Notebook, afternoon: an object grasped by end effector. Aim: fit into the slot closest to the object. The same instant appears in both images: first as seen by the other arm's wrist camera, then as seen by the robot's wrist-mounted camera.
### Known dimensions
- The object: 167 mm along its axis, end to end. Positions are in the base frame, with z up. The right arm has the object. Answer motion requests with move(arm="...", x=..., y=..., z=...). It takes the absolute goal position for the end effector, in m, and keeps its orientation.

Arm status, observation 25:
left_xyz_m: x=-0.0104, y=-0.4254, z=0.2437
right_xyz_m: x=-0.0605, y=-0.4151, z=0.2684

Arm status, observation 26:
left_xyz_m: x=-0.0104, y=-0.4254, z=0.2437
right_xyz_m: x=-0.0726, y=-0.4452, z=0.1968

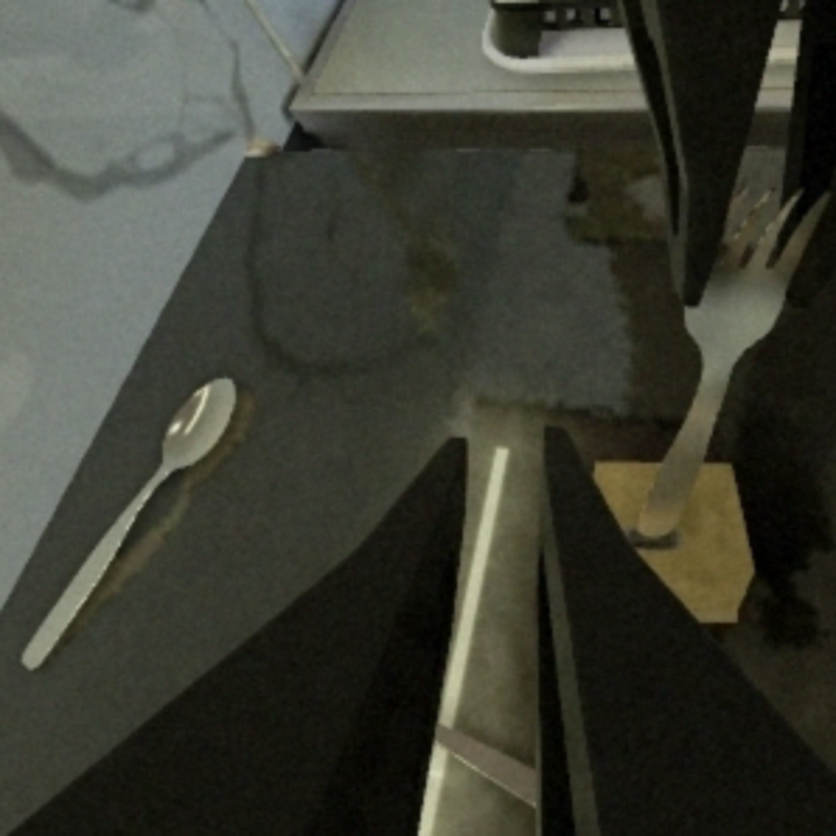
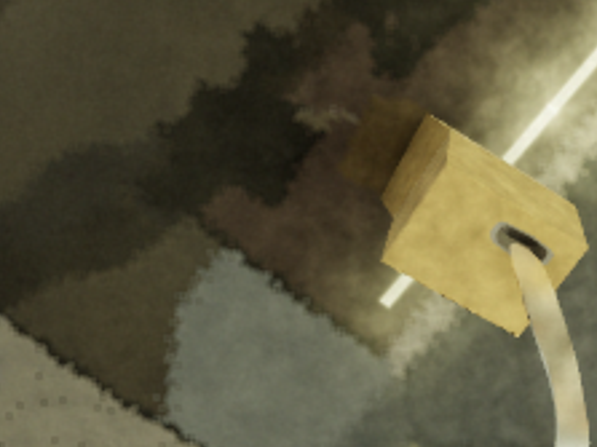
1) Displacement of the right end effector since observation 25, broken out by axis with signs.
x=-0.0121, y=-0.0301, z=-0.0716
